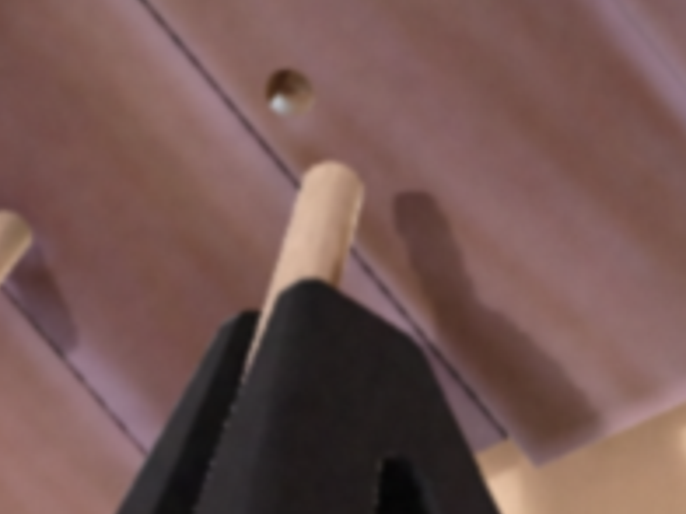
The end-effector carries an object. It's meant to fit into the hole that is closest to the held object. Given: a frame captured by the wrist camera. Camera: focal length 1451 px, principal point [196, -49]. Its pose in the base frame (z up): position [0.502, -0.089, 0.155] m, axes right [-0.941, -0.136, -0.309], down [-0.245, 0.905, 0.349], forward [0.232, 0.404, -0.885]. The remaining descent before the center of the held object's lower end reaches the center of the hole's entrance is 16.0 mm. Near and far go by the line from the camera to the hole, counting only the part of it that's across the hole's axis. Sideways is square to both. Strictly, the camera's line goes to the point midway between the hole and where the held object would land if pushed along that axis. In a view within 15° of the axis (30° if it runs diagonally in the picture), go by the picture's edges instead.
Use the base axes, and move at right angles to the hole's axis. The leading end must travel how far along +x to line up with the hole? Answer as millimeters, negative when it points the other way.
8.4

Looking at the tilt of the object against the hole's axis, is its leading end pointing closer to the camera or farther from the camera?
closer

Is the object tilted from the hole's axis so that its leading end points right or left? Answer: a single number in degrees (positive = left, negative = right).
6.3

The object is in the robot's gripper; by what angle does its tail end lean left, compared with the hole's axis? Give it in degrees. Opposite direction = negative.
-6.3

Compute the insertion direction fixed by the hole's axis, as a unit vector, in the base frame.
[0.00, 0.00, -1.00]

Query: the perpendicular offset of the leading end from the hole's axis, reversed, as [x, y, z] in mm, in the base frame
[8.4, 1.1, 0.0]

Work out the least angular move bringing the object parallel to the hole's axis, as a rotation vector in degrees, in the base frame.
[8, 4, 0]

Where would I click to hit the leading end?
[334, 182]

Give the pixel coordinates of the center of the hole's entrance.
[289, 93]

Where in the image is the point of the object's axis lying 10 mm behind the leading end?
[314, 253]

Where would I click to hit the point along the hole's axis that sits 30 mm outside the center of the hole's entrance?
[202, 243]

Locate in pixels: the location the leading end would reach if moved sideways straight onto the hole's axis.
[247, 166]

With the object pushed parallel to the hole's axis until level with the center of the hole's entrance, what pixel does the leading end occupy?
[369, 106]
